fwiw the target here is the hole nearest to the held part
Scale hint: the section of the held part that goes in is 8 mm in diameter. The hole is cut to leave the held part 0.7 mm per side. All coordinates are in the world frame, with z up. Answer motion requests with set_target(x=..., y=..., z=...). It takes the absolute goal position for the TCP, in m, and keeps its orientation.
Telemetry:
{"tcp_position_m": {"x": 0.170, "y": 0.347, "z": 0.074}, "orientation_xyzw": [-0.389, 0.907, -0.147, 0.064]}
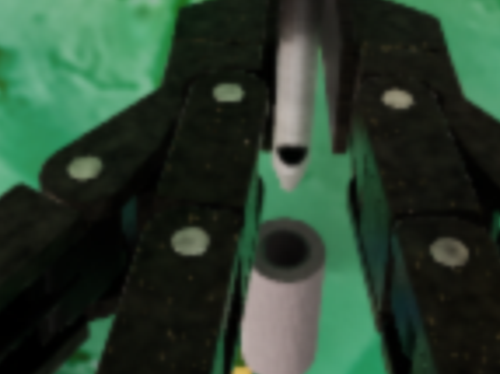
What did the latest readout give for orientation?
[-0.389, 0.907, -0.147, 0.064]
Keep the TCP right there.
set_target(x=0.170, y=0.347, z=0.074)
